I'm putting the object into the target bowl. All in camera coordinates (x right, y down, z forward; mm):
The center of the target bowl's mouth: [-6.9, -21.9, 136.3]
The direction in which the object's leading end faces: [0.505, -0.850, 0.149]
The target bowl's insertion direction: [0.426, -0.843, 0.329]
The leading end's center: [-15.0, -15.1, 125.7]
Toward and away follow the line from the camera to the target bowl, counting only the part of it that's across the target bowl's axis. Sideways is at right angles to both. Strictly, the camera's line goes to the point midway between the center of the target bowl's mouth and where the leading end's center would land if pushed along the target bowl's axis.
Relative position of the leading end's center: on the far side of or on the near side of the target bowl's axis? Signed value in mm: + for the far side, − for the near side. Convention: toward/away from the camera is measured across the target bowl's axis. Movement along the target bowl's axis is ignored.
-6.1
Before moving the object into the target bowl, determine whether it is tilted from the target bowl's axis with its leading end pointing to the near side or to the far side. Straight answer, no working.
near side
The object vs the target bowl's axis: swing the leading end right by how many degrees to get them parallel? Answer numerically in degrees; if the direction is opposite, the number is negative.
-2
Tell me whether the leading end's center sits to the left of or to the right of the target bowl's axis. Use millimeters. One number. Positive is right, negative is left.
-5.1
